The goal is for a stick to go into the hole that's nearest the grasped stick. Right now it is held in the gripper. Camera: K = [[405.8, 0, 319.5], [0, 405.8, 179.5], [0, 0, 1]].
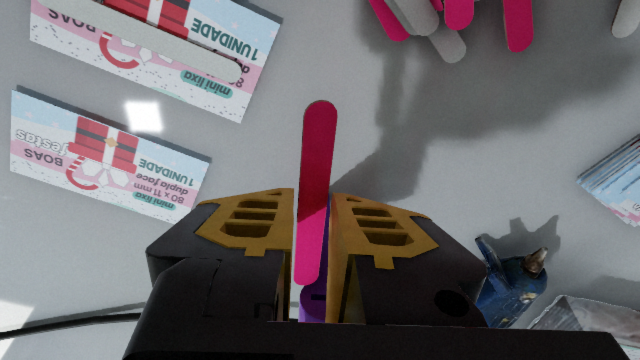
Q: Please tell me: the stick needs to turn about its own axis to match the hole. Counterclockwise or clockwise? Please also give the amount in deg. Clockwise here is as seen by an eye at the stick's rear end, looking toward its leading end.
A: 12 degrees clockwise

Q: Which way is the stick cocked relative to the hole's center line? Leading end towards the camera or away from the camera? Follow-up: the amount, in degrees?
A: 2 degrees towards

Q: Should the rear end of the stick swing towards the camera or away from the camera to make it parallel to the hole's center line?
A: towards

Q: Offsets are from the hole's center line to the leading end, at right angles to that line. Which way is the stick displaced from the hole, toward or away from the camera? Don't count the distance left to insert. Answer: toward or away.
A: away

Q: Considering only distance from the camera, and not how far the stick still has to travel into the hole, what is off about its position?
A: It is too far from the camera

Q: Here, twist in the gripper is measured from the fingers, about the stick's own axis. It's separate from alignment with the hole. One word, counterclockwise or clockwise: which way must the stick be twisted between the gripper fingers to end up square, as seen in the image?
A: clockwise
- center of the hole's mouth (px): [325, 297]
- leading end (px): [305, 284]
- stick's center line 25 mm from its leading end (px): [309, 240]
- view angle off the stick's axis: 39 degrees
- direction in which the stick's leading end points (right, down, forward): [-0.08, 0.80, 0.59]
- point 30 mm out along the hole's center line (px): [332, 246]
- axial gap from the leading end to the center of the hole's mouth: 2.7 mm
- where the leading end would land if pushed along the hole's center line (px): [304, 288]
